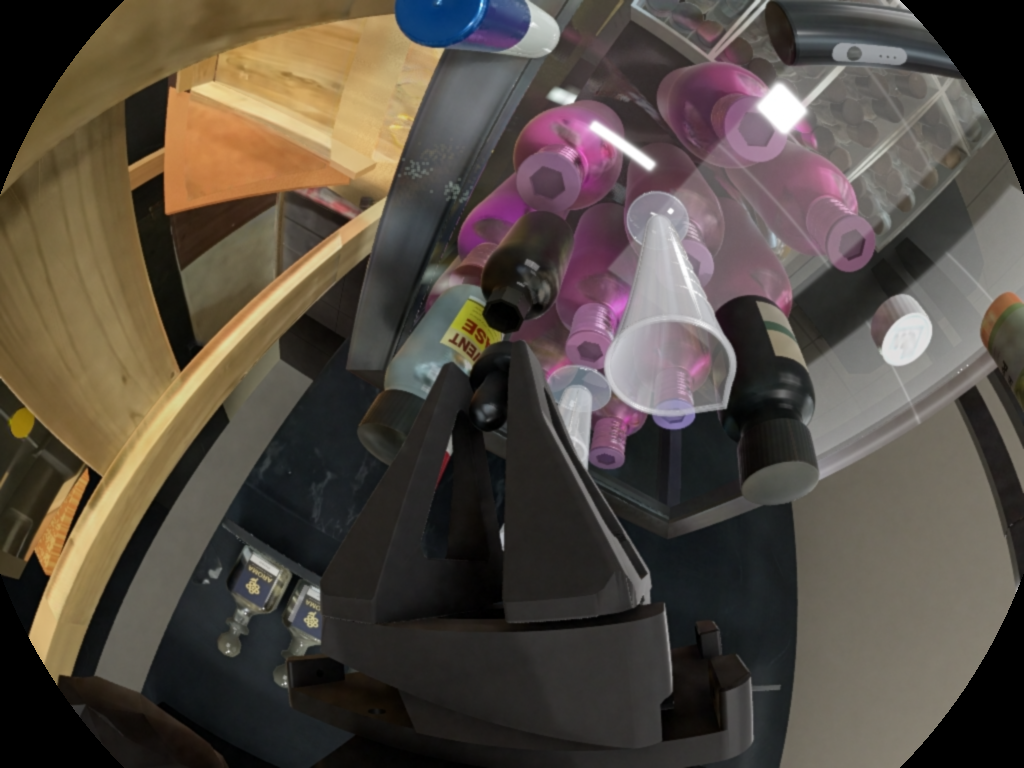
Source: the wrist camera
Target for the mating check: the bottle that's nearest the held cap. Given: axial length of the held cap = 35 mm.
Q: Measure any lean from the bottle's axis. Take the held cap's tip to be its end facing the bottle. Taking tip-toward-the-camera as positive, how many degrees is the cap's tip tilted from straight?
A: -21 degrees
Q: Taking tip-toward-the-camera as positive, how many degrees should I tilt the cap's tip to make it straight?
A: 21 degrees
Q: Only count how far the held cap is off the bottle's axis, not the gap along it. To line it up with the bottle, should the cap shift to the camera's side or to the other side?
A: the camera's side
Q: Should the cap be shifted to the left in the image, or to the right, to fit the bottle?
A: It should be shifted to the left.
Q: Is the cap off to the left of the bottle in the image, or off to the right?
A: It's off to the right.
